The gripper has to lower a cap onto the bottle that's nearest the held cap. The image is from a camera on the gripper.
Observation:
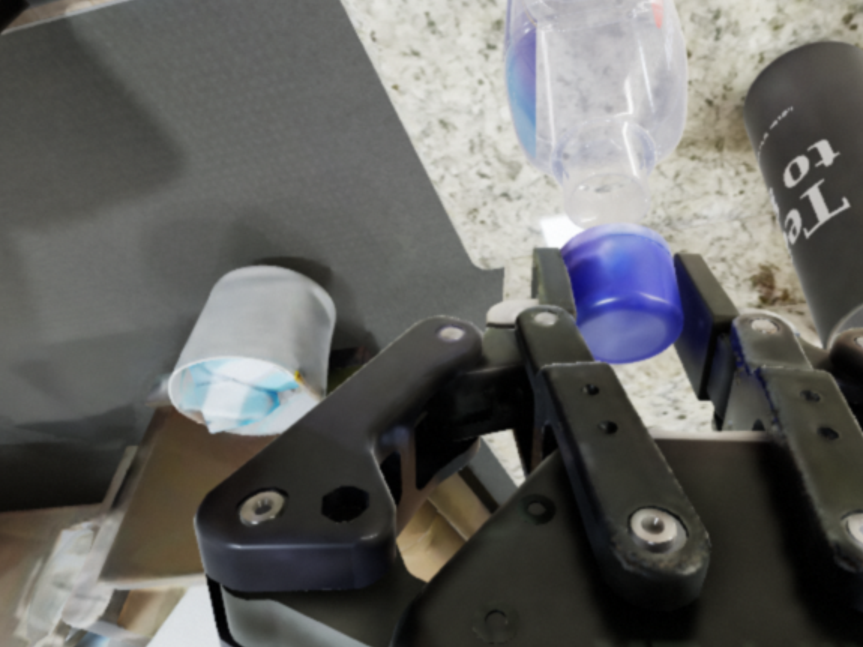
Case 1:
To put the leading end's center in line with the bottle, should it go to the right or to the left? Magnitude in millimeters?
Right, 0.2 mm

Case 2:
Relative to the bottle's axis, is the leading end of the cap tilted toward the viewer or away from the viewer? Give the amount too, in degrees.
Toward, 1°
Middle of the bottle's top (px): (607, 203)
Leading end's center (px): (612, 262)
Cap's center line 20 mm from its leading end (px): (621, 324)
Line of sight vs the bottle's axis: 43°
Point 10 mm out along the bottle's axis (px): (609, 227)
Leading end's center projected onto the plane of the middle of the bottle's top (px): (606, 199)
